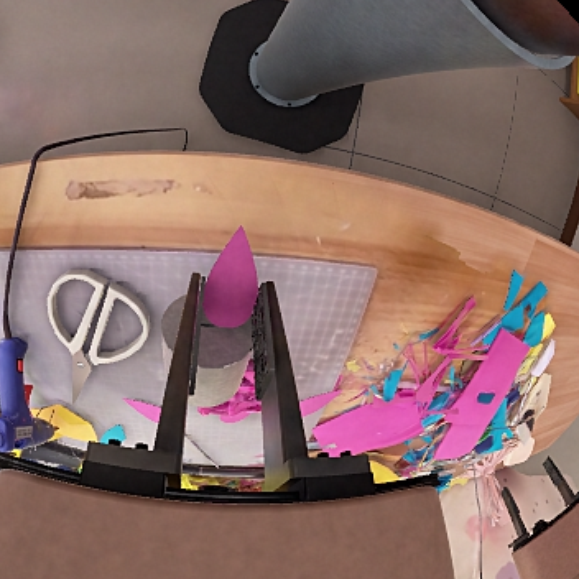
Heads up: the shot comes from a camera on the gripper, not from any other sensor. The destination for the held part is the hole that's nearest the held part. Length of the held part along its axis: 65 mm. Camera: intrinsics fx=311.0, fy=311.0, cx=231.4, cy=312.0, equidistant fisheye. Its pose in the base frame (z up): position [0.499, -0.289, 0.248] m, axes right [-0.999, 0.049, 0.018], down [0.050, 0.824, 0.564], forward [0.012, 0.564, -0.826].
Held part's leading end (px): (225, 327)
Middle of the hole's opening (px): (209, 325)
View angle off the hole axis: 37°
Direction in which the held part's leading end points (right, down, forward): [-0.11, 0.65, 0.75]
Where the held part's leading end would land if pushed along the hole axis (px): (225, 329)
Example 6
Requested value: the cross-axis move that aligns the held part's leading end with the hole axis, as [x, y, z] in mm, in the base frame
[8.4, -2.0, -1.7]
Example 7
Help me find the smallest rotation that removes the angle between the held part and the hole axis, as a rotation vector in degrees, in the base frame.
[-2, 0, -1]
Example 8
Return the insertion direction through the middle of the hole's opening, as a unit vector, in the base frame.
[0.17, 0.94, -0.28]
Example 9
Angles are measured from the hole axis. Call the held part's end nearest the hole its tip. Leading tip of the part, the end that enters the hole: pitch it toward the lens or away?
Away
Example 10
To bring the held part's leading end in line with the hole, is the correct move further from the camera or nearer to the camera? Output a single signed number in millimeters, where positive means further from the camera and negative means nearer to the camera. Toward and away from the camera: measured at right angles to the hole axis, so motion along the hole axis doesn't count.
1.1
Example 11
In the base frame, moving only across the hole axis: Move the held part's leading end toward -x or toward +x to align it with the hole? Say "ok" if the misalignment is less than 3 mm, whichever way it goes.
+x
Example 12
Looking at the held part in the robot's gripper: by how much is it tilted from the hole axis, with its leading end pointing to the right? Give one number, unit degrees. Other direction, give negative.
1
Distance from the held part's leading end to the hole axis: 8.8 mm
